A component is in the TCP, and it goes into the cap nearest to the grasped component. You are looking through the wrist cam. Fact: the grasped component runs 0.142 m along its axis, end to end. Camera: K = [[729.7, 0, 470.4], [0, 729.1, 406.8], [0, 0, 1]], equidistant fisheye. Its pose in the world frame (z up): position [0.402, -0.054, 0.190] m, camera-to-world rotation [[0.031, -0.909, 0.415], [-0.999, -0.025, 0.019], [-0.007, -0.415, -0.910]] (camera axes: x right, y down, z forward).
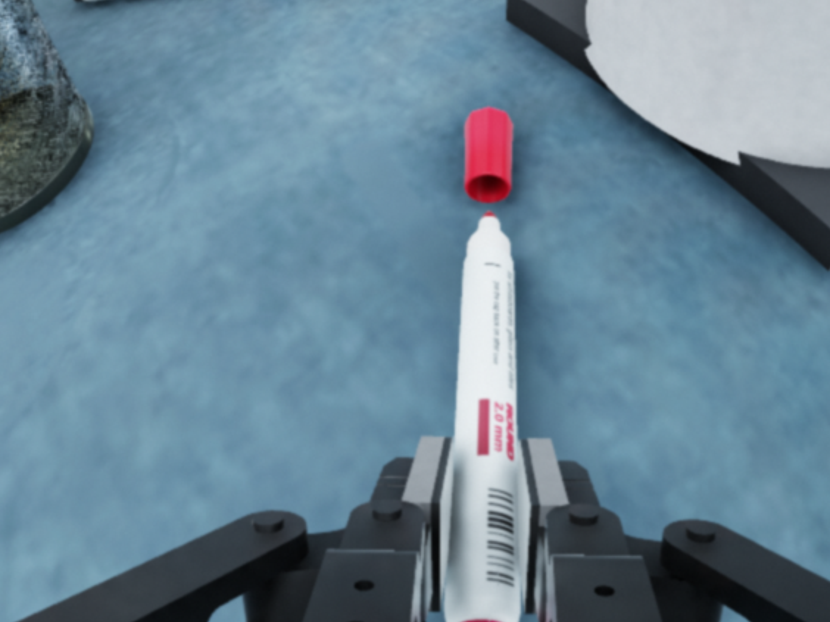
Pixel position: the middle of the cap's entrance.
(487, 188)
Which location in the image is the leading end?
(489, 213)
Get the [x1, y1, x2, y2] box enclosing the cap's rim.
[467, 175, 507, 201]
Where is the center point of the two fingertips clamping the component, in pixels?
(484, 492)
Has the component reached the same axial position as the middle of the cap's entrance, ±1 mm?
No
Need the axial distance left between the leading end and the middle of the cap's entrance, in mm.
13.0 mm
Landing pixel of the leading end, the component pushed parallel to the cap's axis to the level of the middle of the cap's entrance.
(489, 182)
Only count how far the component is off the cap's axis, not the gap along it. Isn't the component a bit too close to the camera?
Yes
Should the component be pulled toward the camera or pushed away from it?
pushed
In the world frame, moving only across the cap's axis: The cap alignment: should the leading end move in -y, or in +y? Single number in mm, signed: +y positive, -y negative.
0.6
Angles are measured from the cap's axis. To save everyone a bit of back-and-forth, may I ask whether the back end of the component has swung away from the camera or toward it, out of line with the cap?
Toward
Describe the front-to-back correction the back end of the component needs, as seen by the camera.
Leaning away from the camera
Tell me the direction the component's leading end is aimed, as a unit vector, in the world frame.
[0.97, 0.00, -0.25]
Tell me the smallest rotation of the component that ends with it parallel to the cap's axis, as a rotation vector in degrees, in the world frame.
[0, -14, 0]
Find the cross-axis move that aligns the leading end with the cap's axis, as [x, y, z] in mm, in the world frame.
[0.0, 0.6, -3.0]
